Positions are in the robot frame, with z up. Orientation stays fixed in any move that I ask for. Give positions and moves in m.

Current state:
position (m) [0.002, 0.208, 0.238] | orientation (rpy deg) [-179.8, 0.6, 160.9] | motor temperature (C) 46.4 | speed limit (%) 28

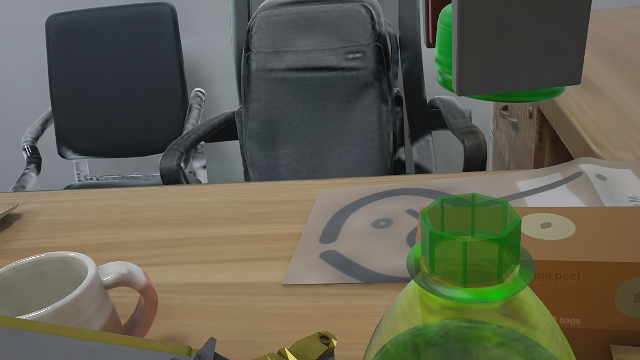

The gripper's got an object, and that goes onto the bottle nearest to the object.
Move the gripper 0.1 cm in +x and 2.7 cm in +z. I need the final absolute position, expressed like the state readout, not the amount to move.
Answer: [0.003, 0.208, 0.265]
